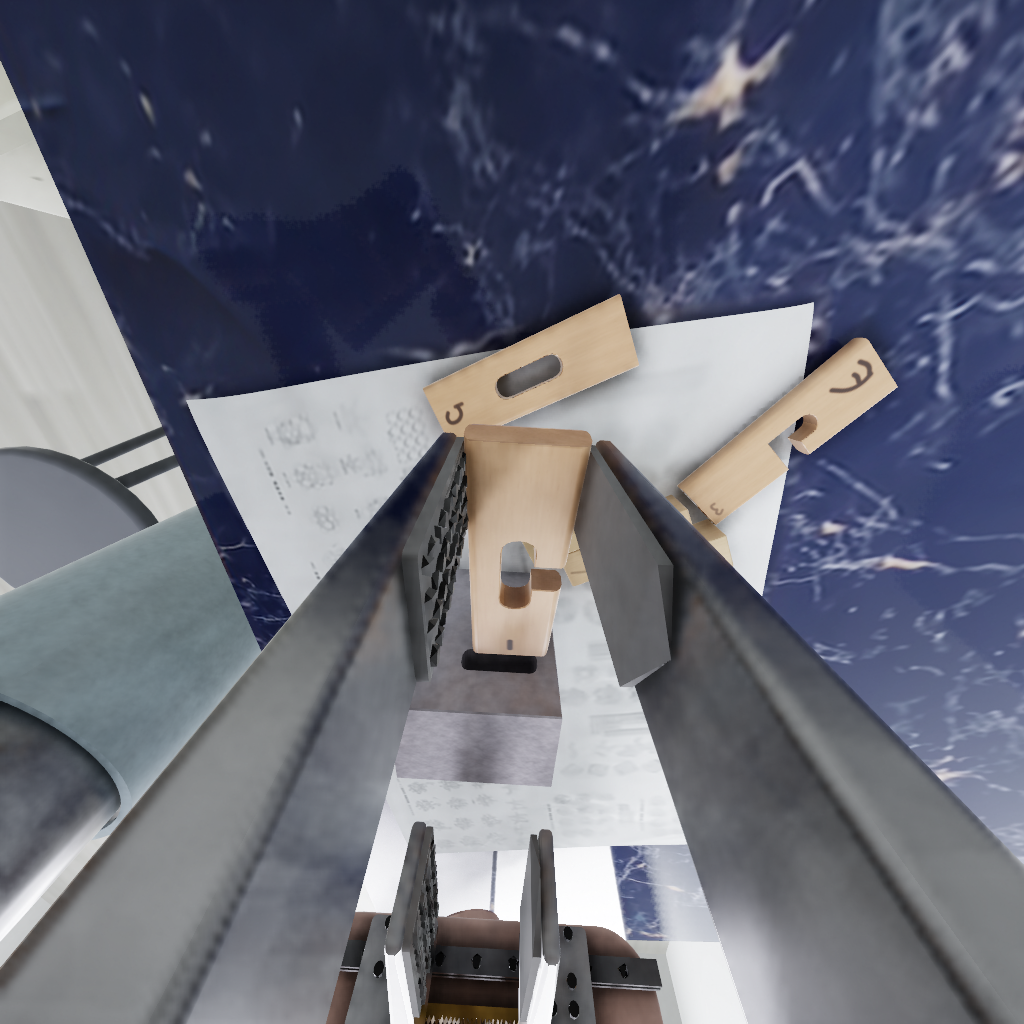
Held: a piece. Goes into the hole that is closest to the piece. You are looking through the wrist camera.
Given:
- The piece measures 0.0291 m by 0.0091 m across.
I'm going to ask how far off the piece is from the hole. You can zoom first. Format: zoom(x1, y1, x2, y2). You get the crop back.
zoom(330, 350, 730, 750)
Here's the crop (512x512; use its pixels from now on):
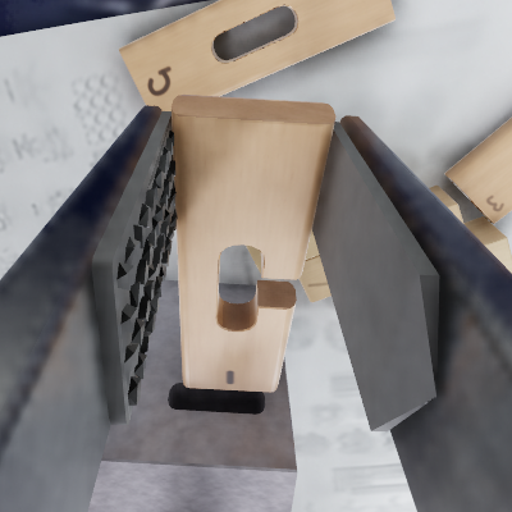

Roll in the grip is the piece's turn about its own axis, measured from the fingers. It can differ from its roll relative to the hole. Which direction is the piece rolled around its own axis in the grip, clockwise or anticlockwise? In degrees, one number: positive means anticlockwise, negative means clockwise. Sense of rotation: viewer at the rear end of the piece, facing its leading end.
-1

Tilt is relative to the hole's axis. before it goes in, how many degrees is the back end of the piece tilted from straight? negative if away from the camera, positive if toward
+15°

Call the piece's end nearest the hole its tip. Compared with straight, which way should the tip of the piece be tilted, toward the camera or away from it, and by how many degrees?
Toward the camera, 15°

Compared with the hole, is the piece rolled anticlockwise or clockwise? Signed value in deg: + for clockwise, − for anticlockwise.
-1

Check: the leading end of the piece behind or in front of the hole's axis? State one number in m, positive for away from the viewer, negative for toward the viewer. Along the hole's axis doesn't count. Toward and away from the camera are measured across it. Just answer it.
-0.0021

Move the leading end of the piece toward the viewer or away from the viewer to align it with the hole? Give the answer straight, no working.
away
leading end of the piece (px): [230, 377]
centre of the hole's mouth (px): [216, 397]
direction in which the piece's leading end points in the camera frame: [-0.05, 0.77, 0.63]
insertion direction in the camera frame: [-0.05, 0.91, 0.41]
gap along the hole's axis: 0.0112 m
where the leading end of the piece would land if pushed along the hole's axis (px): [228, 403]
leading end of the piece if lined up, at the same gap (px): [218, 371]
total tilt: 15°
